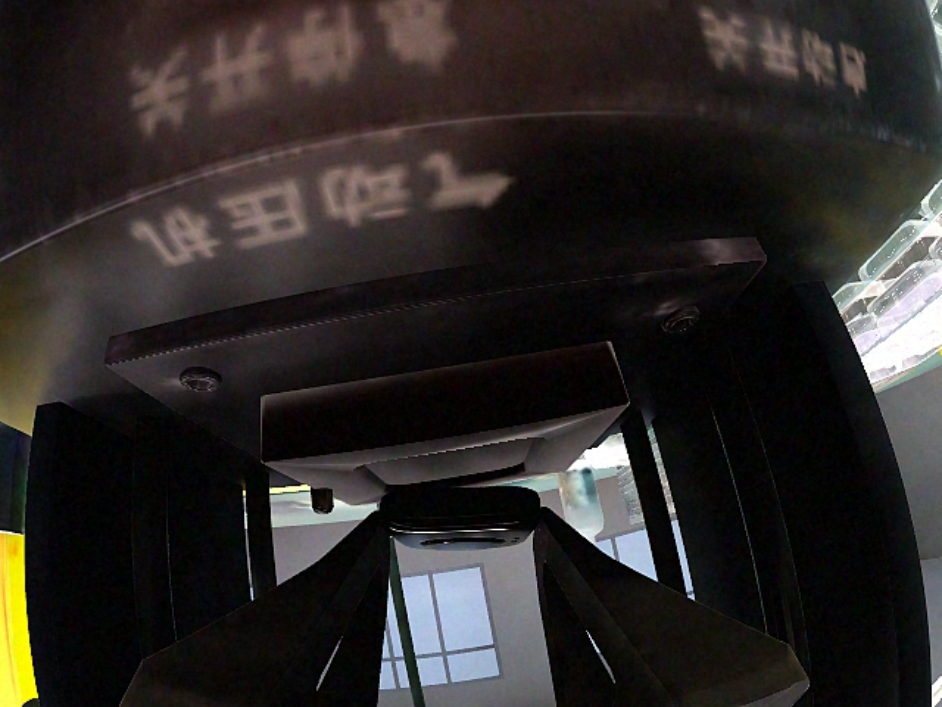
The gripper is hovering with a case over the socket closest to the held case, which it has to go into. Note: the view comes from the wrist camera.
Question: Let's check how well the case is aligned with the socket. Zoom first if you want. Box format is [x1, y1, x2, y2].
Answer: [300, 330, 660, 690]
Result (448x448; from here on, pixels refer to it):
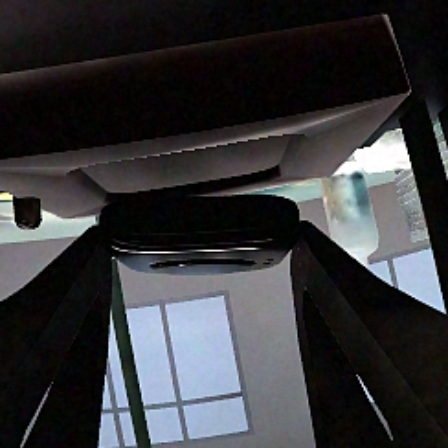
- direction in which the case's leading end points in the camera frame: [-0.04, -0.86, 0.51]
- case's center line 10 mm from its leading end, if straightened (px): (208, 263)
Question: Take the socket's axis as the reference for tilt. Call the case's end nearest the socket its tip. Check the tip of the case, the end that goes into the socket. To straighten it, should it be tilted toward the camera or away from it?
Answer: Toward the camera
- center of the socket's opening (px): (191, 177)
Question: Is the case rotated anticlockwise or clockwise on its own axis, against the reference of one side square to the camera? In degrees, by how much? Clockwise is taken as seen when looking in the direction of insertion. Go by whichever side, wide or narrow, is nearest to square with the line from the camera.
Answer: anticlockwise, 2 degrees
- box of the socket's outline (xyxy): [55, 128, 313, 207]
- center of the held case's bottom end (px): (201, 218)
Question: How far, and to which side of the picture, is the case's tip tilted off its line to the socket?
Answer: 8° to the right
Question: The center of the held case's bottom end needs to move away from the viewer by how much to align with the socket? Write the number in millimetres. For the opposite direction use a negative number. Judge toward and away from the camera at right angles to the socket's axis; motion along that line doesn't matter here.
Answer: 1.3
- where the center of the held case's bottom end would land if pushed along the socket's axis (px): (193, 176)
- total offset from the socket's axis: 1.5 mm
